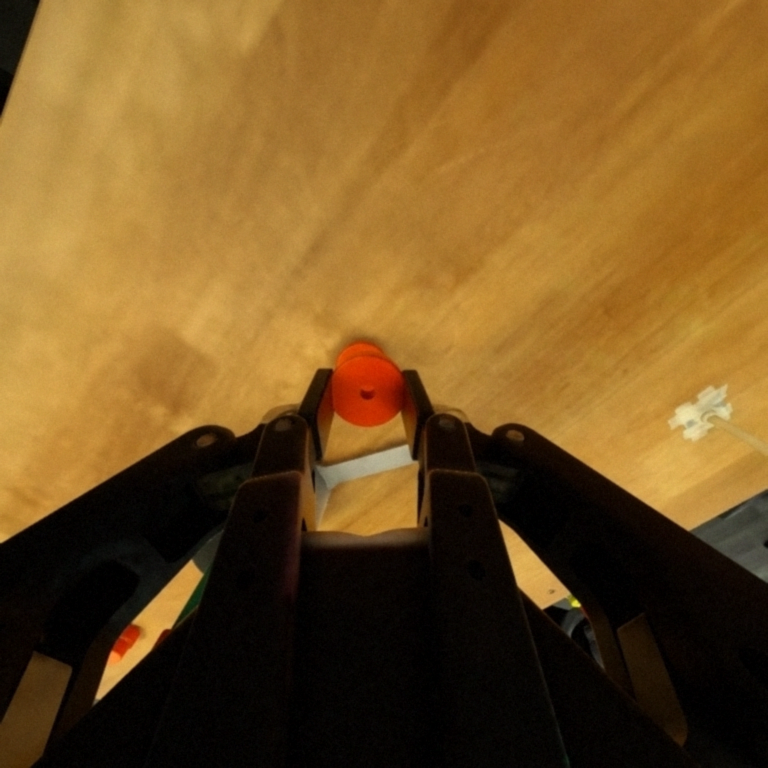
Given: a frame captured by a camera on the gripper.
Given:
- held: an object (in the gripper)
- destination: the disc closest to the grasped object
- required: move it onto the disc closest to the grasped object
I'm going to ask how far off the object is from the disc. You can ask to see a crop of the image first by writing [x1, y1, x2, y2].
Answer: [290, 320, 440, 470]
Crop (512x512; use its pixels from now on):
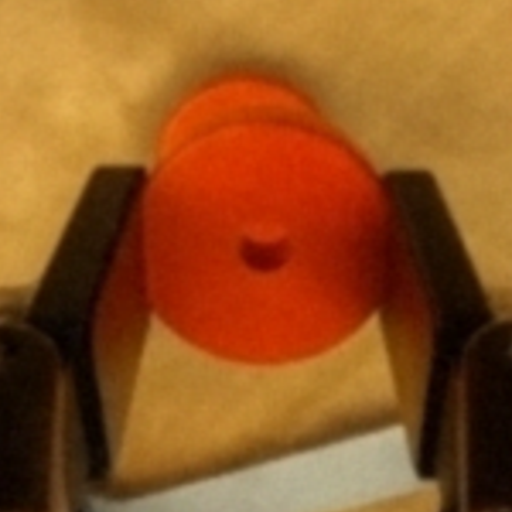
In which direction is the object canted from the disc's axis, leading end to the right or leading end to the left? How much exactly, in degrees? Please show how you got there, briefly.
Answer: Leading end at (266, 224)
10 mm back along its center line: (265, 251)
If it were straight, that would be at (265, 251)
The difference has a component of 0.6 px to the right
At about 7.42 px/mm, that's 0.6 / 7.42 = 0.1 mm
Its tail end leans asin(0.1 / 10) = 1° that way, so its leading end points to the left
Final answer: 1 deg left
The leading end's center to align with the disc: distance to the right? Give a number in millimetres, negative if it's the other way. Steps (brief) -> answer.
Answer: Leading end at (266, 224), disc at (248, 171)
Gap along the axis ≈ 42.1 mm
Pushed straight on, it lands at (269, 145)
Its miss has a component of 19.4 px to the right
Scale that way ≈ 5.07 px/mm
Offset = 19.4 / 5.07 = 3.8 mm
Final answer: -3.8
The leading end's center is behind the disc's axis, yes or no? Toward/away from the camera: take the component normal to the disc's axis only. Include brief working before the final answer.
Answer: Leading end at (266, 224), disc at (248, 171)
Gap along the axis ≈ 42.1 mm
Pushed straight on, it lands at (269, 145)
Its miss has a component of 27.6 px toward the viewer
Scale that way ≈ 4.85 px/mm
Offset = 27.6 / 4.85 = 5.7 mm
Final answer: No
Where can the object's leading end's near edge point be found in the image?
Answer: (277, 102)
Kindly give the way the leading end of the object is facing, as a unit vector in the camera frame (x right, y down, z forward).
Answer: [-0.06, -0.36, 0.93]
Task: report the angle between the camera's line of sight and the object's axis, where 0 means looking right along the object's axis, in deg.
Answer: 22
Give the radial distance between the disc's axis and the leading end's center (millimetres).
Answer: 6.9
